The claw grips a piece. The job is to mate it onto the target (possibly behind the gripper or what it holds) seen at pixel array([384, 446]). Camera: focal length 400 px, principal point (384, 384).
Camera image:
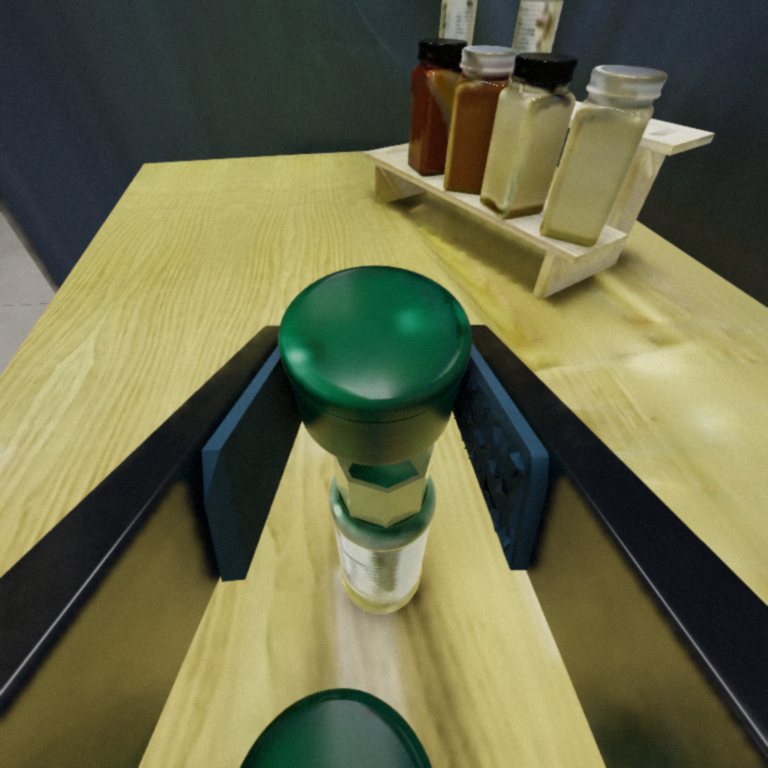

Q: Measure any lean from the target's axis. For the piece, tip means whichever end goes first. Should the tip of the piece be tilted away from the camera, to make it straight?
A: No
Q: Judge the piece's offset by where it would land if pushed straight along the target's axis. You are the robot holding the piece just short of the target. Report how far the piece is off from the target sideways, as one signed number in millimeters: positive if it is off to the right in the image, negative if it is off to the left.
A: -2.2 mm
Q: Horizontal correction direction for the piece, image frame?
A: right
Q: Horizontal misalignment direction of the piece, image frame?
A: left
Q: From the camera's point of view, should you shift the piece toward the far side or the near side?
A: The far side
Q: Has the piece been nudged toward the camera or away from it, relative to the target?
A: Toward it
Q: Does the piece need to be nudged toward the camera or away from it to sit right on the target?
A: Away from it
